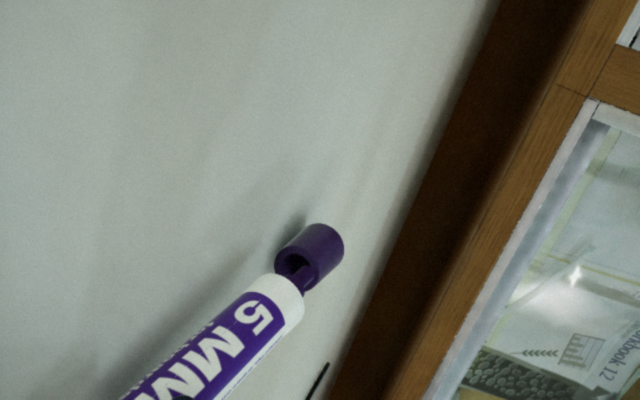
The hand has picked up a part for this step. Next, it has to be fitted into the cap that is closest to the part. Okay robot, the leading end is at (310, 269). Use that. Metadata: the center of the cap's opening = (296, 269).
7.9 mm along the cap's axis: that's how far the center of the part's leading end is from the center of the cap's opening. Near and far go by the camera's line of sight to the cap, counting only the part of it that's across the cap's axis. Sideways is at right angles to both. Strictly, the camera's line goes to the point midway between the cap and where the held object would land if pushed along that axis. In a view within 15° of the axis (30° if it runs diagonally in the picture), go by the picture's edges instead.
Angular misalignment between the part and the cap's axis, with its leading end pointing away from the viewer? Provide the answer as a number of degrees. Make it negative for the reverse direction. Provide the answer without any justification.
-10
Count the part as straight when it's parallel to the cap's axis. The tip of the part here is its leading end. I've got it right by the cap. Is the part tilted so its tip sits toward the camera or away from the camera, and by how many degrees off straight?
Tip toward the camera, 10°
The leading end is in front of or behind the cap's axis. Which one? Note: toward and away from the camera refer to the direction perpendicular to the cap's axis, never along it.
in front
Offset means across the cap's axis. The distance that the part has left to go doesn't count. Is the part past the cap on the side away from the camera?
No
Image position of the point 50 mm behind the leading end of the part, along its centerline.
(211, 363)
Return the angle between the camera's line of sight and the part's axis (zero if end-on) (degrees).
41°
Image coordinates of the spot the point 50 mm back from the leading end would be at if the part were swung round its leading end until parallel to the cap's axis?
(231, 346)
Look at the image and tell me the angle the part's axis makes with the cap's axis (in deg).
10°
